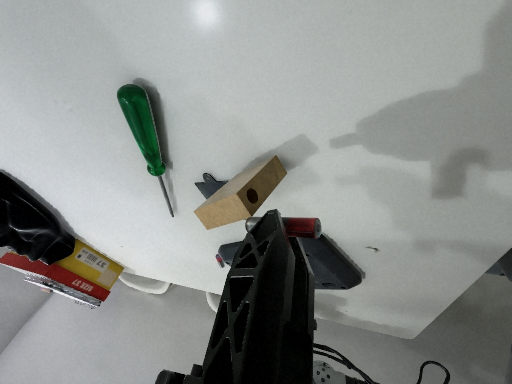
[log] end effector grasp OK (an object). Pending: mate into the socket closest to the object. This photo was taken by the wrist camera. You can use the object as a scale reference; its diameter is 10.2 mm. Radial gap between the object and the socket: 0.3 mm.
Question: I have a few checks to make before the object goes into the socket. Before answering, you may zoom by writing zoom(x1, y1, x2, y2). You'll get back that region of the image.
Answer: zoom(190, 170, 310, 290)
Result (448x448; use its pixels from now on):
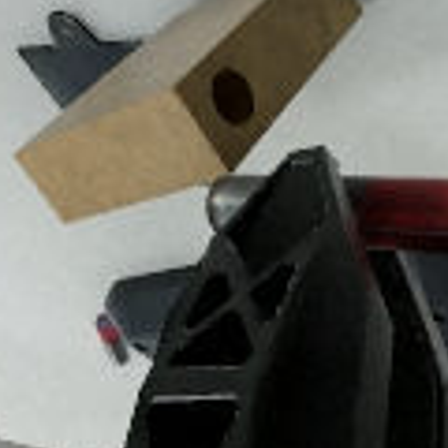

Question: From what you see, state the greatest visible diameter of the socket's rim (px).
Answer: 60

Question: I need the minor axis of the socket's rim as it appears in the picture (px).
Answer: 40

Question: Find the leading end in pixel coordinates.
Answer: (223,205)

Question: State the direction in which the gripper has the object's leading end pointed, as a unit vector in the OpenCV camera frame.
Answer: [-0.79, 0.06, 0.61]

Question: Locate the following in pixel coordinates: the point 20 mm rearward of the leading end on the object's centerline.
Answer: (327,210)

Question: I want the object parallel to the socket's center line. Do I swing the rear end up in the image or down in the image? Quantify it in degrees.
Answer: 13° up

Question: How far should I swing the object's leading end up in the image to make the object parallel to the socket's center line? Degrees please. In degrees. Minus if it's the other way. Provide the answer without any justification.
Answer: -13

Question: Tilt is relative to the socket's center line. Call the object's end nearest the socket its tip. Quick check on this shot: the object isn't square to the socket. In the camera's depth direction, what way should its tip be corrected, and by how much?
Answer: Away from the camera, 3°

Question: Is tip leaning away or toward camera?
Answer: toward

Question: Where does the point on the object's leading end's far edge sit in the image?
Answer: (242,197)

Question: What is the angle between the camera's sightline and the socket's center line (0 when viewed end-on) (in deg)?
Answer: 48

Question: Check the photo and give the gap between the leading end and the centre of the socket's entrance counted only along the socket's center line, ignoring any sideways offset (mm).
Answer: 4.1

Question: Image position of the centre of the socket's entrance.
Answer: (233,96)

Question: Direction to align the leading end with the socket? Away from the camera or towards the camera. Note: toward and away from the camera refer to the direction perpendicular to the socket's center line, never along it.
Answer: away

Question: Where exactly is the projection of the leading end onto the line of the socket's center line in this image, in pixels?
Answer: (249,90)

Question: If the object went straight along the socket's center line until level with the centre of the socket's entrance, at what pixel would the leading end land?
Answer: (206,209)
